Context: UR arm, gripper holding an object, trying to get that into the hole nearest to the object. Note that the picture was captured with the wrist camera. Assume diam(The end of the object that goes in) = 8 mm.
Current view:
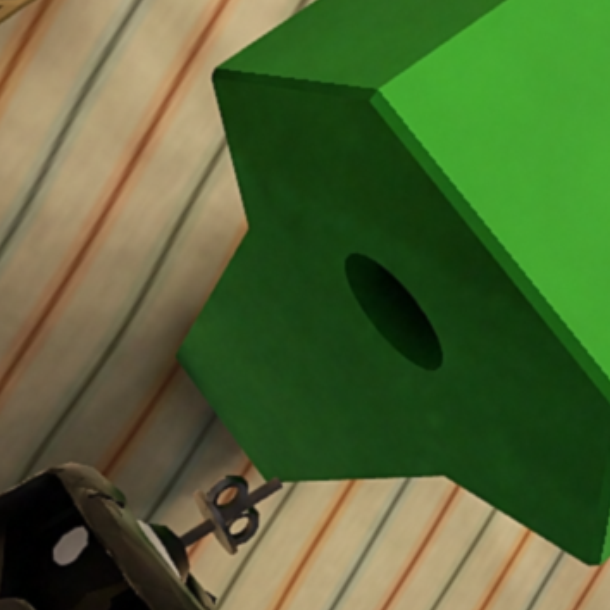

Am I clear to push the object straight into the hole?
No. Tilt the object's tail end 5° toward the bottom of the picture, pivoting on its leading end. Shift the object 4.4 mm toward the top of the picture and 7.4 mm to the near side. Then guide it straight in.
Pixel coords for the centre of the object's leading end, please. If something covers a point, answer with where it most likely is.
(281, 480)
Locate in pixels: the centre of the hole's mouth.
(392, 311)
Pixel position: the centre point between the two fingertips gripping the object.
(59, 570)
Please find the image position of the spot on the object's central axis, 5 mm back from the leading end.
(219, 519)
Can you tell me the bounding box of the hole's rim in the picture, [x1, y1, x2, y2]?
[345, 253, 442, 370]
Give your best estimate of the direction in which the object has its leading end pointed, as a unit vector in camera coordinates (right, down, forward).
[0.86, -0.49, 0.17]
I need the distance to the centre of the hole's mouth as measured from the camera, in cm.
7.7 cm
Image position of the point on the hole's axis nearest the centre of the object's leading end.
(257, 411)
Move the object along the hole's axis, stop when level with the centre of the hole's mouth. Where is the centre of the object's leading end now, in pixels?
(405, 387)
